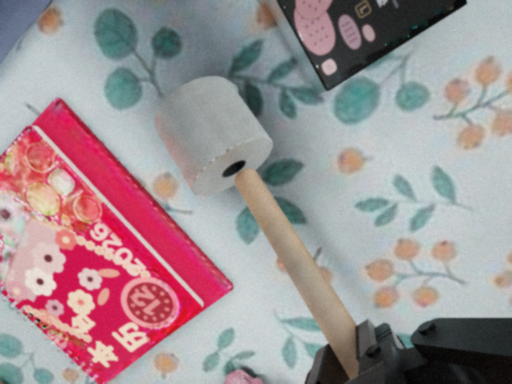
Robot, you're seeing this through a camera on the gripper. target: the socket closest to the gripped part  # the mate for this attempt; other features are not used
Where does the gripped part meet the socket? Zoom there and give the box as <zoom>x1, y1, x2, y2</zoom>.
<zoom>170, 130, 290, 250</zoom>
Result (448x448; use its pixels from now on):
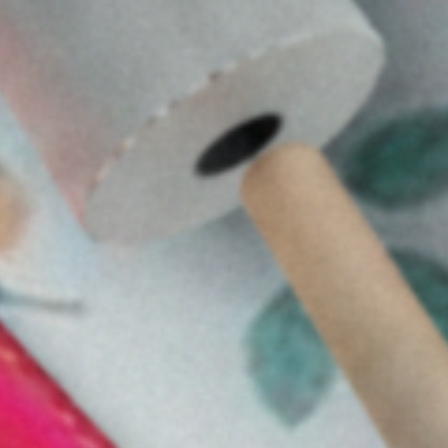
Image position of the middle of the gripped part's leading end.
[271, 161]
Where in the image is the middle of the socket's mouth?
[239, 145]
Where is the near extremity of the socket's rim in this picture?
[229, 131]
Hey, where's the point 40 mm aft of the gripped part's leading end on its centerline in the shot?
[391, 353]
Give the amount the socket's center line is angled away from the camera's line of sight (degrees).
69.9°
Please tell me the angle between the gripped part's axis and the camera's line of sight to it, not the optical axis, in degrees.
57.3°
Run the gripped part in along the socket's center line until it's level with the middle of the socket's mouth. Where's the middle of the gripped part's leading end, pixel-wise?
[247, 124]
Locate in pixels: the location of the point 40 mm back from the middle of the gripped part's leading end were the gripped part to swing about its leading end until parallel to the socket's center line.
[404, 363]
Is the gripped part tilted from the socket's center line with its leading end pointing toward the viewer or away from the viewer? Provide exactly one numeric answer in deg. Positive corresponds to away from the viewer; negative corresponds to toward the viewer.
14.1
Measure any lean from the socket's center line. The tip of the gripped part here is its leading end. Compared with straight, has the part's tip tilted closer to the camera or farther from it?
Farther from the camera.
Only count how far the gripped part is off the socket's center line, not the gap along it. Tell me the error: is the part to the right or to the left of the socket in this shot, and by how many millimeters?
To the right, 3.1 millimeters
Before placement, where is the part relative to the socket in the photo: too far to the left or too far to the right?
It's too far to the right.
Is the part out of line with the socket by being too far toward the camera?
Yes
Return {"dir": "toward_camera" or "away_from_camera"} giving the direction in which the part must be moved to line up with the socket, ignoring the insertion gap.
{"dir": "away_from_camera"}
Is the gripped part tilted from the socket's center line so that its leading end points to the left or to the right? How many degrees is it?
Right, 1.3°
